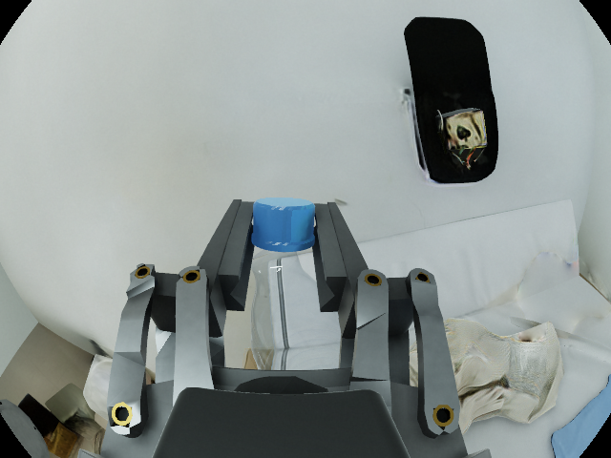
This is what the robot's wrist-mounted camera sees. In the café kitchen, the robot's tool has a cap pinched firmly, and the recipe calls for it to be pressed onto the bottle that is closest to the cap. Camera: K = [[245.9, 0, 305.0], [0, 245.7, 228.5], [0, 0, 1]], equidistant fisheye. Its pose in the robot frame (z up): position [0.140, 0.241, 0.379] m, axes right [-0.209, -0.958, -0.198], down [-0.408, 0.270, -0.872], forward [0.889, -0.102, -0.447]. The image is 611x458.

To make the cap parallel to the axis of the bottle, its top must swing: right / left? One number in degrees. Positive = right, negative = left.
-16.8
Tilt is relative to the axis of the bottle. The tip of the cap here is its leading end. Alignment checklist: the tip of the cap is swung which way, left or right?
left
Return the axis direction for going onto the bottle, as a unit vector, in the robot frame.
[0.00, 0.00, -1.00]
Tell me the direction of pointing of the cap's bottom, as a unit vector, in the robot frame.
[-0.15, 0.28, -0.95]
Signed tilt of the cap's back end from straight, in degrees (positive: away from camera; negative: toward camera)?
+8.2°
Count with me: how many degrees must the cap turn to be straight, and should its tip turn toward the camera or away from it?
8.2 degrees, away from the camera.
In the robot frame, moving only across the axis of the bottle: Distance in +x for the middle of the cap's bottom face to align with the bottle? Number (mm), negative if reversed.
-0.4
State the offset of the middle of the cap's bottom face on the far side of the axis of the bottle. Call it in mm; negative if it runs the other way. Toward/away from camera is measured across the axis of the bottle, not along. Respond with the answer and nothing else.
0.2
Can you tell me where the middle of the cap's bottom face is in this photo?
(283, 241)
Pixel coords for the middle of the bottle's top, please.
(273, 258)
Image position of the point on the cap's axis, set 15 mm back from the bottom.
(283, 212)
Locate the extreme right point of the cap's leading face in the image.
(313, 240)
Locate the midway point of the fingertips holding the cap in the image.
(283, 219)
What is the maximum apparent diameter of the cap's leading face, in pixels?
63
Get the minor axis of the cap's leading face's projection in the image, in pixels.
20
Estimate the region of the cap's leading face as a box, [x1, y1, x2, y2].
[251, 232, 314, 252]
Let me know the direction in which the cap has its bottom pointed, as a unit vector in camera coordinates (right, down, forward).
[-0.05, 0.96, 0.26]
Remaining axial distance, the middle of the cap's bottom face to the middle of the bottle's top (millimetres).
8.1 mm
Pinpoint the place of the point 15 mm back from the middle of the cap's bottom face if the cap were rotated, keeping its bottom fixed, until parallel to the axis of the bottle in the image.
(275, 215)
